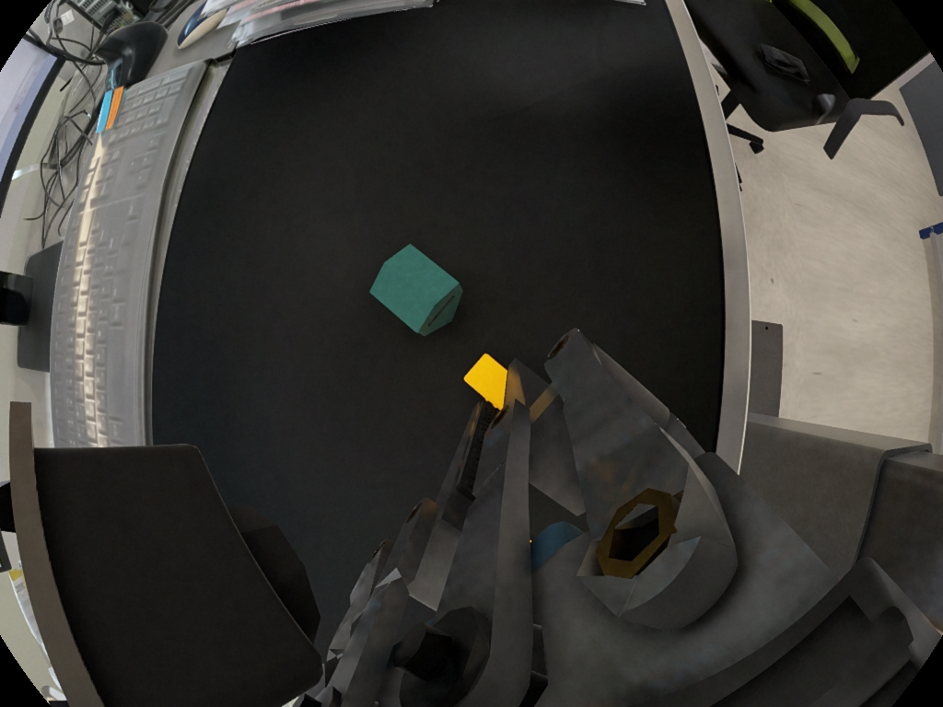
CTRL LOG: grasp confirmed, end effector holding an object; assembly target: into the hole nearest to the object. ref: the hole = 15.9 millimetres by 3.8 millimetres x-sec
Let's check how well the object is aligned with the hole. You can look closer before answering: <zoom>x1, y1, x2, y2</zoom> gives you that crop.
<zoom>380, 270, 540, 430</zoom>
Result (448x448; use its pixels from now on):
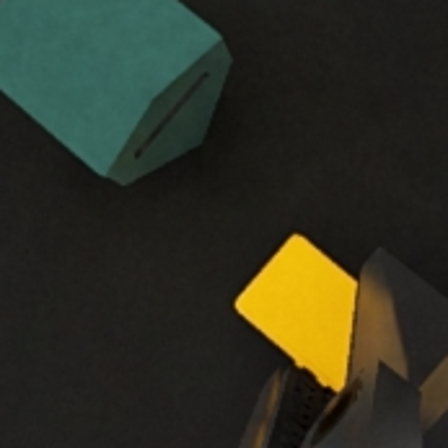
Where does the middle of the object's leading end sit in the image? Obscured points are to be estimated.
(264, 268)
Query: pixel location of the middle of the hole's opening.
(171, 114)
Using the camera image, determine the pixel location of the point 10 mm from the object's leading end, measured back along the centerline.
(314, 310)
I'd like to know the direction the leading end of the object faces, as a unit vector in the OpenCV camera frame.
[-0.76, -0.64, 0.14]
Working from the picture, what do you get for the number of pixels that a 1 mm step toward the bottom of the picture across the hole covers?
6.4
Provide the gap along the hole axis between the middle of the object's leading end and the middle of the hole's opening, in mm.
26
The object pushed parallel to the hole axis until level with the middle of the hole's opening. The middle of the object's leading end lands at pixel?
(137, 161)
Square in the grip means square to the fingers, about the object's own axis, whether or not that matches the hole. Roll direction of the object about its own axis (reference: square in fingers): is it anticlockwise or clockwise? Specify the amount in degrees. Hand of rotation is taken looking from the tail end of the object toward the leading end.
20 deg clockwise
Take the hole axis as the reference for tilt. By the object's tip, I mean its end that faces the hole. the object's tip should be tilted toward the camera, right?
yes
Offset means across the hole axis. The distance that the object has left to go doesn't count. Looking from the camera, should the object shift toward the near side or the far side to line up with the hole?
Near side
